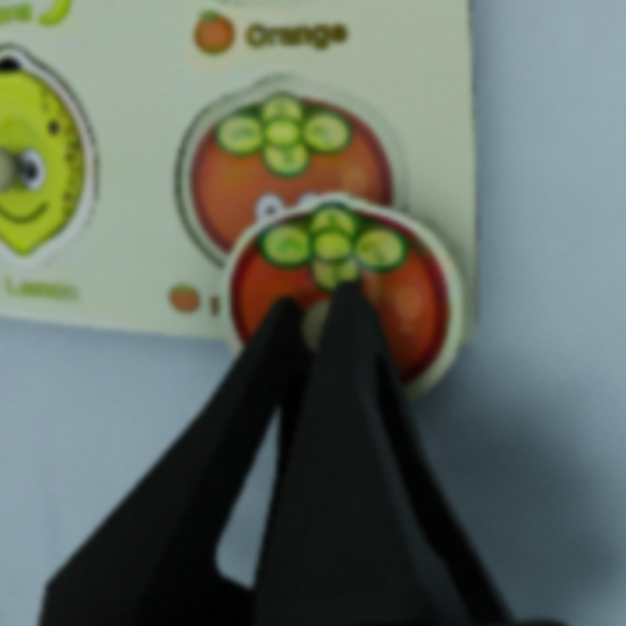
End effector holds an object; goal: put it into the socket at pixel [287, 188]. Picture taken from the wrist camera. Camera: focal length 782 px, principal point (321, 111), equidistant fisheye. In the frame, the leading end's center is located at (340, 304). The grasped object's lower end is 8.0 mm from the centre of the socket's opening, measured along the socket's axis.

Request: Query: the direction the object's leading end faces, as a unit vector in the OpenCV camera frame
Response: [0.33, 0.03, 0.94]

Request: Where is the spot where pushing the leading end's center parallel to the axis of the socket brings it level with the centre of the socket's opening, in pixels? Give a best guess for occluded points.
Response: (348, 293)

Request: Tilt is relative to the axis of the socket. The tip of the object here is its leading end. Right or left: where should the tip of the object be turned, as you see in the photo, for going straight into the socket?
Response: left

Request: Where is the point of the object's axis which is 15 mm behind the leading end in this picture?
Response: (316, 320)

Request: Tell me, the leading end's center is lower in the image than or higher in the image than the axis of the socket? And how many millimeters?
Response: Lower, 22.9 mm

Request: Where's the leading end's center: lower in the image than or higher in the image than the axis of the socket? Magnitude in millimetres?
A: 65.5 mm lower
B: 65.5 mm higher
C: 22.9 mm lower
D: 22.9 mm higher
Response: C

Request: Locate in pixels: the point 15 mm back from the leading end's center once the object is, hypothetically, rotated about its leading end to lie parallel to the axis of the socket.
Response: (322, 328)

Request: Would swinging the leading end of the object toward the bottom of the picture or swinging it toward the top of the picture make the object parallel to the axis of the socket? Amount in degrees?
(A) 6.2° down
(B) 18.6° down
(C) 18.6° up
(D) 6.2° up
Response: D
